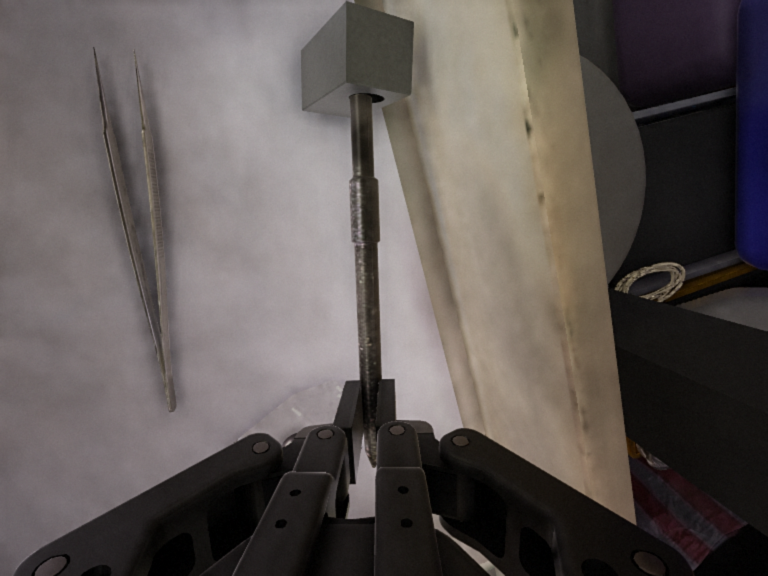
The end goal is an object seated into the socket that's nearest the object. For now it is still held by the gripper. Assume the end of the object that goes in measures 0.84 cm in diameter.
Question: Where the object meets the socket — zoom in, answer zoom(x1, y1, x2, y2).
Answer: zoom(300, 70, 420, 190)
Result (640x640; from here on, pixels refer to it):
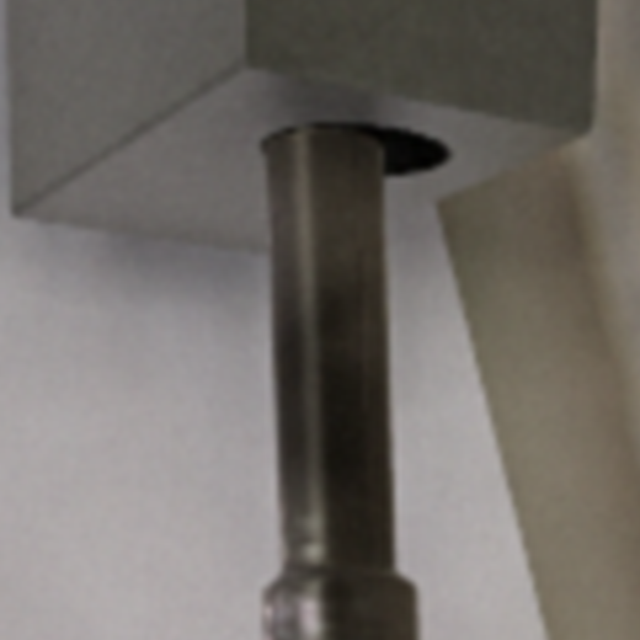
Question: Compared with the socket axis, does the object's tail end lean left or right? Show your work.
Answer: Leading end at x=323, y=147
30 mm back along its center line: x=339, y=588
If it were straight, that would be at x=318, y=591
The difference has a component of 20.8 px right
At about 13.78 px/mm, that's 20.8 / 13.78 = 1.5 mm
Its tail end leans asin(1.5 / 30) = 3° that way, so its leading end points left
Answer: Right
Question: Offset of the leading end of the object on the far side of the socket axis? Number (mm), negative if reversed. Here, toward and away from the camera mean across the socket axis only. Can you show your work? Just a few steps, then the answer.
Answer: Leading end at x=323, y=147, socket at x=355, y=151
Gap along the axis ≈ 1.5 mm
Pushed straight in, it lands at x=323, y=125
Its miss has a component of 25.2 px to the near side
Scale that way ≈ 3.94 px/mm
Offset = 25.2 / 3.94 = 6.4 mm
Answer: -6.4
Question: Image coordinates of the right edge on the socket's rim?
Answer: x=451, y=155
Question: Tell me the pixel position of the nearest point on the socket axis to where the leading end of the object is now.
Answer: x=355, y=173
